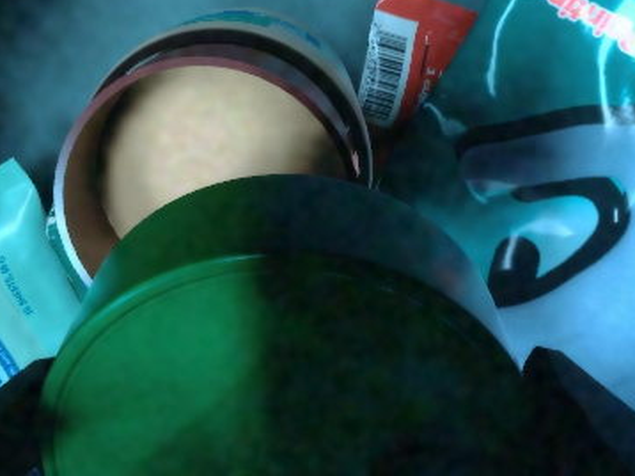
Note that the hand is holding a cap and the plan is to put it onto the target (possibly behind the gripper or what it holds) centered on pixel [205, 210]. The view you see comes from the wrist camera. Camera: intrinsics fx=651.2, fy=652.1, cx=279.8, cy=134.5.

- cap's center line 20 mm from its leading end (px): (284, 469)
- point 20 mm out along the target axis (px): (185, 257)
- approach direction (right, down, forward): [0.06, -0.26, 0.96]
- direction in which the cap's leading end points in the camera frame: [0.04, -0.36, 0.93]

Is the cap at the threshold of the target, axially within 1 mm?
no
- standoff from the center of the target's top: 24.0 mm
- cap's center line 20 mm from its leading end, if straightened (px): (281, 456)
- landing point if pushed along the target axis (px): (293, 290)

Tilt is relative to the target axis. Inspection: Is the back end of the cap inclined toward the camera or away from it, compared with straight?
The back end is inclined 6° away from the camera.

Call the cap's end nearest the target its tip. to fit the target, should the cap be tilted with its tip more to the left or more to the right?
right

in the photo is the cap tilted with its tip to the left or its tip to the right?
left

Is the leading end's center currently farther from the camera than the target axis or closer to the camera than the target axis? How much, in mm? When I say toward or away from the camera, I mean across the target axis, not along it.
farther, 12.3 mm

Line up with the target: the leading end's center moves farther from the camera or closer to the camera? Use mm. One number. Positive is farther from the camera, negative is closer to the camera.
-12.3
